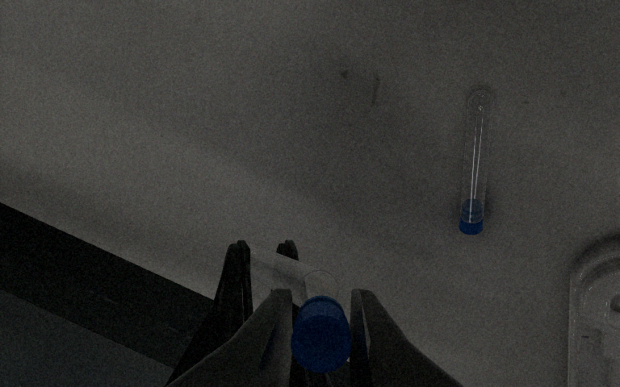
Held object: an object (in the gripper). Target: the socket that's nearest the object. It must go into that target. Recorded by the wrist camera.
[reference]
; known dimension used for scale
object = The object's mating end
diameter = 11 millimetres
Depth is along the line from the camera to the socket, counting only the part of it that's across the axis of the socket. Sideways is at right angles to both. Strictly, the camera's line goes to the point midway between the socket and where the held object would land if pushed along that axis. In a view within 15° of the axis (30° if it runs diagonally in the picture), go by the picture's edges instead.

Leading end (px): [321, 315]
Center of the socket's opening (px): [318, 292]
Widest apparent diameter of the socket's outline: 43 px
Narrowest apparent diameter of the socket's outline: 39 px
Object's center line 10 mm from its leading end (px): [321, 332]
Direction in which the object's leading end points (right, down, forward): [0.02, -0.16, 0.99]
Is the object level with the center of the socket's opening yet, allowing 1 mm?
No
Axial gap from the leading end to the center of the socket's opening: 20 mm
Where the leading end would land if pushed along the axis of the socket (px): [295, 299]
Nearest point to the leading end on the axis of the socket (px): [347, 306]
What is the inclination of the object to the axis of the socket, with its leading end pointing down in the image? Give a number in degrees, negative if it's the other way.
-17
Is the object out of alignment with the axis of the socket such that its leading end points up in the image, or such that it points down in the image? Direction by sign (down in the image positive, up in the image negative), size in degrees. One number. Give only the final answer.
-17
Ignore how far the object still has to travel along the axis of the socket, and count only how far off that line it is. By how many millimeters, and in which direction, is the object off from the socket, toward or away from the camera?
5 mm toward the camera
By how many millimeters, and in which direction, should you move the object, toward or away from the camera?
5 mm away from the camera
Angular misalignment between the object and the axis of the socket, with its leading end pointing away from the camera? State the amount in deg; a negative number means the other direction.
15
